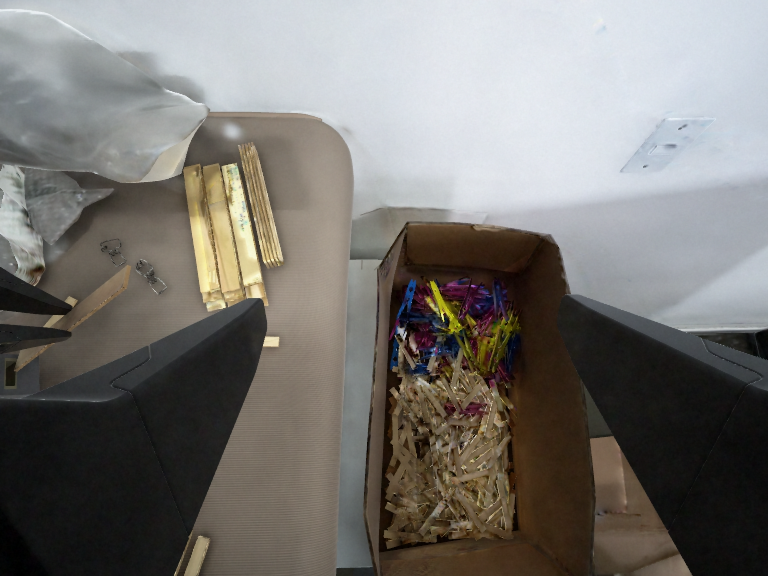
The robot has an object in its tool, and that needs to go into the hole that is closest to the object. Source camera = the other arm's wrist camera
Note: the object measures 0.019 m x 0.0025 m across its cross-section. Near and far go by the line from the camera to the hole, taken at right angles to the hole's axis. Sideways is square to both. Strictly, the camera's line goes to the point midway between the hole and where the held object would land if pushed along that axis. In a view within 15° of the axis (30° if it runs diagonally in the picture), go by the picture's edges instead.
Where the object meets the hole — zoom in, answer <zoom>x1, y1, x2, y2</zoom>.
<zoom>0, 320, 100, 420</zoom>
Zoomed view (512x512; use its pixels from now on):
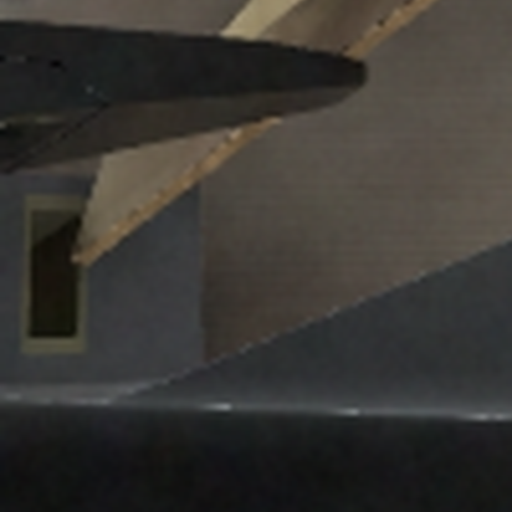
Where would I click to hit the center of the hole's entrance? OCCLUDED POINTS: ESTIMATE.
[54, 273]
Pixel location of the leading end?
[96, 210]
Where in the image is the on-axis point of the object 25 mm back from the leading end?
[163, 157]
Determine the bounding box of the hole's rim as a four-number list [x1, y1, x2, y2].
[27, 209, 80, 337]
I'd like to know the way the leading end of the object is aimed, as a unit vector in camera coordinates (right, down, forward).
[-0.82, 0.42, 0.39]
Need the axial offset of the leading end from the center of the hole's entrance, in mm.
17
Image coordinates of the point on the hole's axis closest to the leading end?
[110, 233]
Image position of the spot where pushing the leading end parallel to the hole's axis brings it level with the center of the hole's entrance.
[40, 250]
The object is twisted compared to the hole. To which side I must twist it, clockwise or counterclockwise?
Counterclockwise
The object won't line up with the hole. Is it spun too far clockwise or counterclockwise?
It's spun 12° too far clockwise.
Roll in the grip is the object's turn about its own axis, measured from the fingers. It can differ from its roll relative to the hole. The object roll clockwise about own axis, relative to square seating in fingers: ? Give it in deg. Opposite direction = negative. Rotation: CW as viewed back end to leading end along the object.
9
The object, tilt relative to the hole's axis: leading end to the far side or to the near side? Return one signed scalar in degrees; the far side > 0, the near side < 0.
7
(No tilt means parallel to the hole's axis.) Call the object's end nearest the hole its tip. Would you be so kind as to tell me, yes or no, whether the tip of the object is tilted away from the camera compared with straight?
Yes
